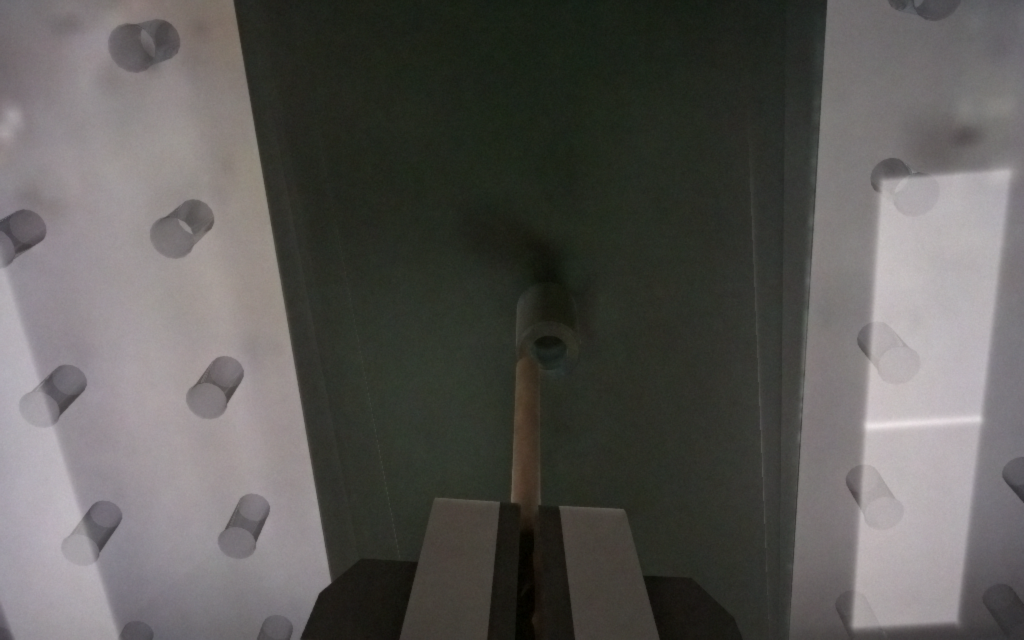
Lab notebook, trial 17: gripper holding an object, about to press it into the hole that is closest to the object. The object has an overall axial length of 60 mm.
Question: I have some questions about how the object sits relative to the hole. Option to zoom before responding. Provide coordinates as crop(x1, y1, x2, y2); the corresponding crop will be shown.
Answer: crop(400, 190, 800, 590)
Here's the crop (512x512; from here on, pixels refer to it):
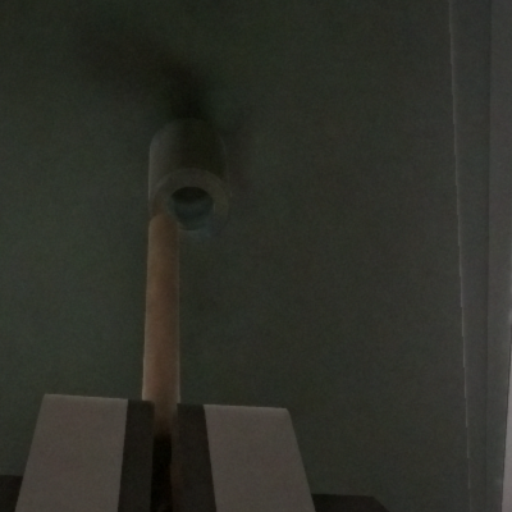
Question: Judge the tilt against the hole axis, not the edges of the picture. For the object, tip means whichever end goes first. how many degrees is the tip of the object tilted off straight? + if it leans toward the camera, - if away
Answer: +5°
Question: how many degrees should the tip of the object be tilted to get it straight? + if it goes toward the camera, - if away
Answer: -5°
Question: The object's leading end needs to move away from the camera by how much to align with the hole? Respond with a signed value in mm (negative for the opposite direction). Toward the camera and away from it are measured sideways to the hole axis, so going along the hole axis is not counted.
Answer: +4.1
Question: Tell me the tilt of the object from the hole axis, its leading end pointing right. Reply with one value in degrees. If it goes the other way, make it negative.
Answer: +1
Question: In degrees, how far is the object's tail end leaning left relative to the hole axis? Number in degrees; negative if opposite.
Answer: +1
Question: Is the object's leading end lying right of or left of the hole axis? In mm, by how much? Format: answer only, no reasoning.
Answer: Left, 2.4 mm
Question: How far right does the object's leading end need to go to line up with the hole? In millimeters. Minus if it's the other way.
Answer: +2.4
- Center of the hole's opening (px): (190, 208)
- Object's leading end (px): (163, 225)
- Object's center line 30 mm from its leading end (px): (159, 473)
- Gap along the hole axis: 12.1 mm
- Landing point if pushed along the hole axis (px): (163, 169)
